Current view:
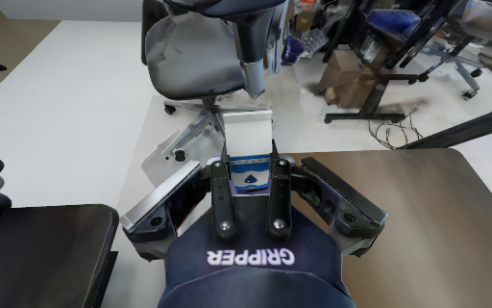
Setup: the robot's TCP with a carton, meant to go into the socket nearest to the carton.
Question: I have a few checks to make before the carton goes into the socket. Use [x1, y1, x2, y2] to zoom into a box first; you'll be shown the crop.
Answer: [190, 60, 340, 210]
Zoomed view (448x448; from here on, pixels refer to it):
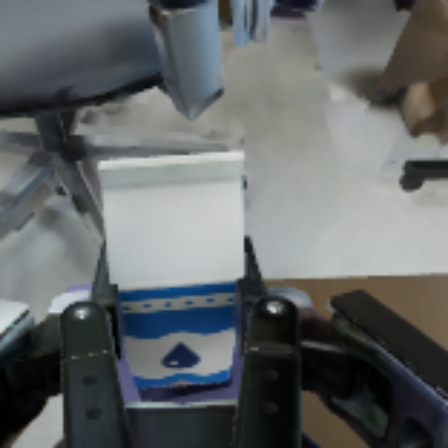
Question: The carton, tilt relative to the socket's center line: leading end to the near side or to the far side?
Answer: Near side
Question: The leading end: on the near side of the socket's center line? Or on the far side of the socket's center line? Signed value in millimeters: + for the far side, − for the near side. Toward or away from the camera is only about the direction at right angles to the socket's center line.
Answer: -2.0
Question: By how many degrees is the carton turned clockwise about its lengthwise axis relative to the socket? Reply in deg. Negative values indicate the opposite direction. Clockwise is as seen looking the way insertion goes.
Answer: 8
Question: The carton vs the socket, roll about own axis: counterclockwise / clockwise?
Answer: Clockwise
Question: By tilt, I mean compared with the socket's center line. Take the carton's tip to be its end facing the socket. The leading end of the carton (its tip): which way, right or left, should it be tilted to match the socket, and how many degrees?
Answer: Left, 4°
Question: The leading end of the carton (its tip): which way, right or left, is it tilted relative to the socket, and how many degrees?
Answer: Right, 4°
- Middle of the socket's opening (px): (178, 351)
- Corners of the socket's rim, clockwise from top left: (125, 318), (211, 303), (234, 386), (140, 404)
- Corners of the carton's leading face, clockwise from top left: (134, 310), (218, 303), (229, 383), (137, 390)
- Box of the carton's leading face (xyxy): [134, 303, 229, 390]
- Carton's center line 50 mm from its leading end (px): (176, 280)
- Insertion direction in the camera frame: [-0.03, 0.50, 0.87]
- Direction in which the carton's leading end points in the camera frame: [0.04, 0.55, 0.84]
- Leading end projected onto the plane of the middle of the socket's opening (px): (178, 355)
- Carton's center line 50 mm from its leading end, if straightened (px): (186, 287)
